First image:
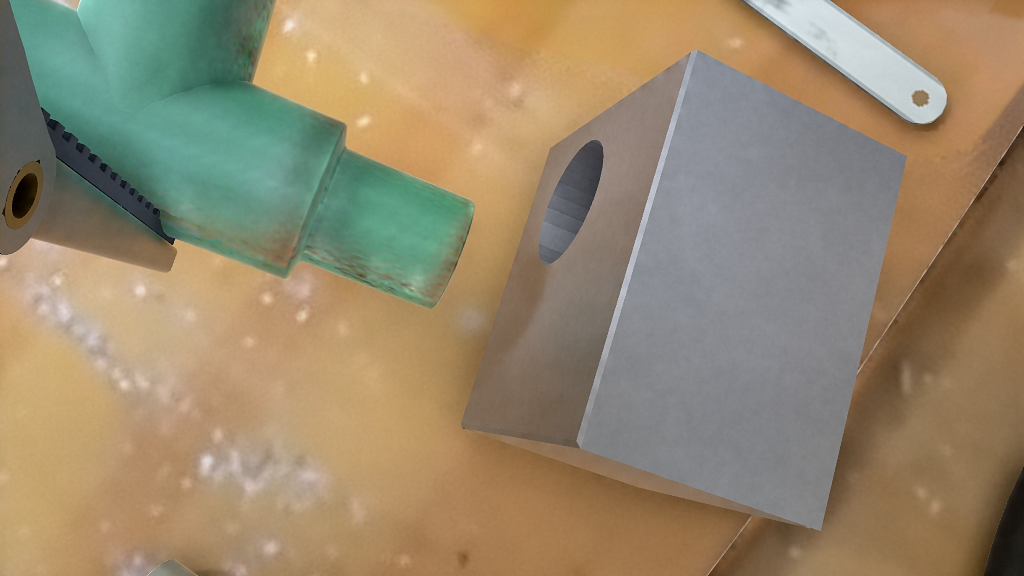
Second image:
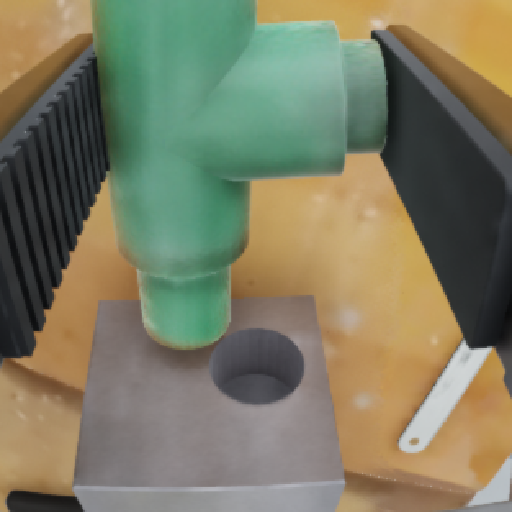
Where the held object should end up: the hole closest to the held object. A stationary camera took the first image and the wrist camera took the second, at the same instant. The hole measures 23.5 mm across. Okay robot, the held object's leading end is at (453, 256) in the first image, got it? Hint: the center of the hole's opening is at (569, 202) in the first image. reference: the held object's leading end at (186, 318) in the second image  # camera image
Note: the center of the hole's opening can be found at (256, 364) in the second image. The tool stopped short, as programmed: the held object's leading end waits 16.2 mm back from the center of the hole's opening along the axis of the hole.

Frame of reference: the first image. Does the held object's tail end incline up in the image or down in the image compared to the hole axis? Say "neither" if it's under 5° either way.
neither
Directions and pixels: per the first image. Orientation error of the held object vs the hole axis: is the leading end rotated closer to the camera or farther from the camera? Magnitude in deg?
4° closer
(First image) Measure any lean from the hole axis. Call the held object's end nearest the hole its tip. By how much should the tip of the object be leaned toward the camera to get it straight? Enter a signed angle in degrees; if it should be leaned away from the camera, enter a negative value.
-4°
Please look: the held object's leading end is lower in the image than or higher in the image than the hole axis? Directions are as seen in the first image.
lower
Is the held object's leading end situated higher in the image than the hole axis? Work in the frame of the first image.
no
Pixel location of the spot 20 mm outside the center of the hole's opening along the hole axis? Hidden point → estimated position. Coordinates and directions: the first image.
(466, 157)
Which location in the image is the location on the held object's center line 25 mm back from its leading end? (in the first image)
(311, 201)
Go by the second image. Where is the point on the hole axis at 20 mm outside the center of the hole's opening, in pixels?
(259, 312)
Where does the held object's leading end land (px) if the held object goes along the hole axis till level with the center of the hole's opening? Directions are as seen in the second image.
(190, 360)
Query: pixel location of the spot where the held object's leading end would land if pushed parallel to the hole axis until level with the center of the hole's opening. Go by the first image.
(538, 289)
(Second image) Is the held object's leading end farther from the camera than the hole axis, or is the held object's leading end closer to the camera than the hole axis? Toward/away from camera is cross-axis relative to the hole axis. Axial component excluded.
farther
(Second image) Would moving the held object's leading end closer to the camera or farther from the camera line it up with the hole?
closer
